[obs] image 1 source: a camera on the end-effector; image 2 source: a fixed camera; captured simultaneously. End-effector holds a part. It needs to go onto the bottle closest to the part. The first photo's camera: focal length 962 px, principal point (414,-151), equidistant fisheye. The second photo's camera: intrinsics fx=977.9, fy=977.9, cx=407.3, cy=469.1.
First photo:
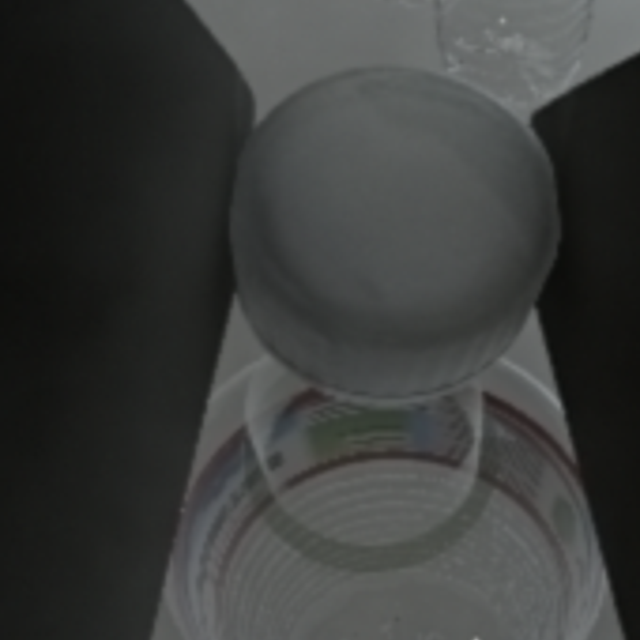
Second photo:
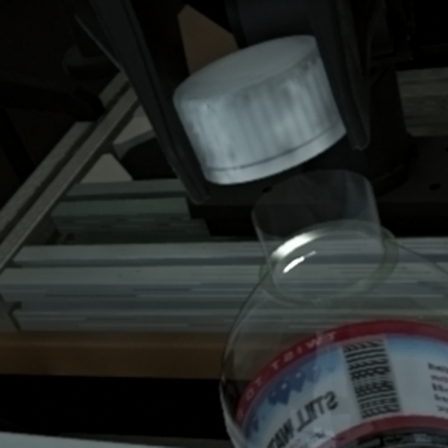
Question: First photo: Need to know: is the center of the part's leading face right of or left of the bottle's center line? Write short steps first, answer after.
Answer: Bottom at (385,264), bottle at (370,450)
Gap along the axis ≈ 29.9 mm
Pushed straight on, it lands at (395,399)
Its miss has a component of 30.0 px right
Scale that way ≈ 8.68 px/mm
Offset = 30.0 / 8.68 = 3.5 mm
=> Right

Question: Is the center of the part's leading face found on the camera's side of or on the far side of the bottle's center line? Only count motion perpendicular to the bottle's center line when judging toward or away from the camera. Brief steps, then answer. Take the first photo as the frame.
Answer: The first photo: bottom at (385,264), bottle at (370,450)
The second photo: bottom at (277,145), bottle at (327,258)
Let g be the gap along the axis, d the offset away from the first photo's camera, and s the offset to the right in the first photo
s ≈ 3.5 mm
In the first photo it looks 17.6 mm out along the axis: 0.39 g + 0.92 d - 0.03 s = 17.6
In the second photo it looks 21.6 mm out along the axis: 0.84 g - 0.54 d - 0.01 s = 21.6
Solving: g = 30.0 mm, d = 6.5 mm
=> Far side

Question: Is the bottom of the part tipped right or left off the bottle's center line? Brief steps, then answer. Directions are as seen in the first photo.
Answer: Bottom at (385,264)
10 mm back along its center line: (393,215)
If it were straight, that would be at (381,200)
The difference has a component of 11.2 px right
At about 11.63 px/mm, that's 11.2 / 11.63 = 1.0 mm
Its tail end leans asin(1.0 / 10) = 6° that way, so its bottom points left
=> Left

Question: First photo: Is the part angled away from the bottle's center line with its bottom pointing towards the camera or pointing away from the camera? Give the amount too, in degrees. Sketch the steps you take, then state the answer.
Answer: If it were straight, the part would be seen about 34° from end-on
It's seen about 26° from end-on
Its tail end leans 34 - 26 = 8° towards the camera, so its bottom points away from the camera
=> 8° away
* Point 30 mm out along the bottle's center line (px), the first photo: (353,325)
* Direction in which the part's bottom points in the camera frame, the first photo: [-0.10, 0.76, 0.64]
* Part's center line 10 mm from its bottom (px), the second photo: (255,90)
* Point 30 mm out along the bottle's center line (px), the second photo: (290,123)
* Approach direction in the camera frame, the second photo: [0.17, 0.68, 0.71]
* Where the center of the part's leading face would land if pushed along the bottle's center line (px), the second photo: (316,280)
